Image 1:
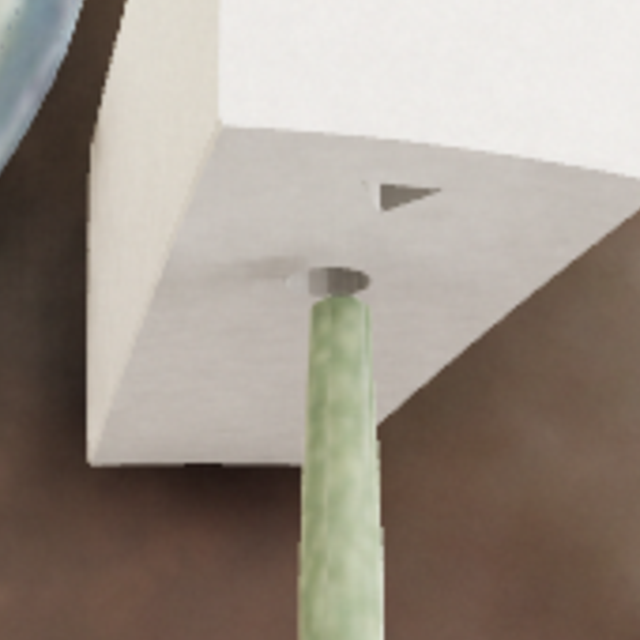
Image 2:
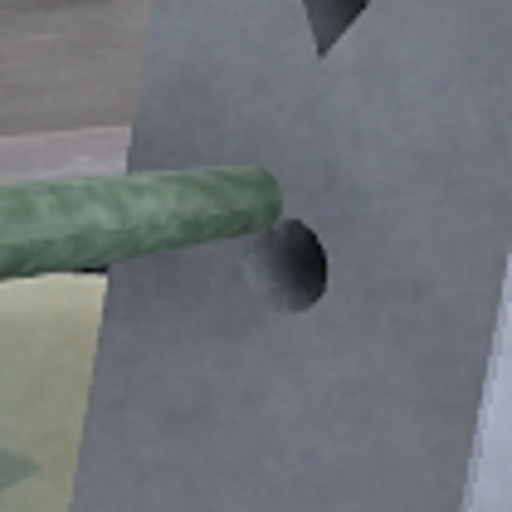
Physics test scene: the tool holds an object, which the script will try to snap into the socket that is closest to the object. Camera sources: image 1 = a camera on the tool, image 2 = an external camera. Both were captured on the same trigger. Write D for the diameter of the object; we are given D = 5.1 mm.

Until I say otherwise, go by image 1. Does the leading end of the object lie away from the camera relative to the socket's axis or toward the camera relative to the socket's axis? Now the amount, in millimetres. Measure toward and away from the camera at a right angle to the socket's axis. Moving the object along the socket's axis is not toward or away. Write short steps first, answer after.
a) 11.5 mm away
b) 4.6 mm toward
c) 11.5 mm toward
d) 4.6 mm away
Image 1: leading end at (340, 298), socket at (328, 282)
Image 2: leading end at (262, 198), socket at (284, 265)
Let g be the gap along the axis, d the offset away from image 1's camera, and s the offset to the right in image 1
s ≈ 0.8 mm
In image 1 it looks 1.2 mm out along the axis: 0.93 g + 0.38 d = 1.2
In image 2 it looks -4.0 mm across the axis (down is positive): 0.93 d + 0.38 s = -4.0
Solving: g = 3.2 mm, d = -4.6 mm
=> b

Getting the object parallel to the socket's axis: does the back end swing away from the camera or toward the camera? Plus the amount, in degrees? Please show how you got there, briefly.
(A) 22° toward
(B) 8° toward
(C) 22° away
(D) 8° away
If it were straight, the object would be seen about 69° from end-on
It's seen about 61° from end-on
Its back end leans 69 - 61 = 8° toward the camera, so its leading end points away from the camera
=> D

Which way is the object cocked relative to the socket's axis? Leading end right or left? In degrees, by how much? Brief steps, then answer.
Leading end at (340, 298)
20 mm back along its center line: (341, 567)
If it were straight, that would be at (345, 576)
The difference has a component of 4.2 px left
At about 15.86 px/mm, that's 4.2 / 15.86 = 0.3 mm
Its back end leans asin(0.3 / 20) = 1° that way, so its leading end points right
=> 1° right
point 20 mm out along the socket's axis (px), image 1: (333, 544)
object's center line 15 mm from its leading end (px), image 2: (117, 217)
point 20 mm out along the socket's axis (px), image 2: (97, 340)
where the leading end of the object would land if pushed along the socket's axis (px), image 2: (291, 187)
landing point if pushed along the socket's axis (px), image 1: (339, 257)

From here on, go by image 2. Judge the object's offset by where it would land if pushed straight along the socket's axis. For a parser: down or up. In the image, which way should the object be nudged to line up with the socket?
down

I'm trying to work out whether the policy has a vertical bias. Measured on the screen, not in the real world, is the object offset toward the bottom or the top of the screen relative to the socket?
Top

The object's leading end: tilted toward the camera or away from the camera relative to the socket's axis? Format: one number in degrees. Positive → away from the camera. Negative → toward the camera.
2

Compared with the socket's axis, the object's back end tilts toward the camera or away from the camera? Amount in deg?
2° toward

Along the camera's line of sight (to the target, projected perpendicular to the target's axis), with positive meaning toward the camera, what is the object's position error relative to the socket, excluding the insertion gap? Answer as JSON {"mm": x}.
{"mm": 2.4}

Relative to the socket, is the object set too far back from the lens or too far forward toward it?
Too far forward toward the lens, 2.4 mm.
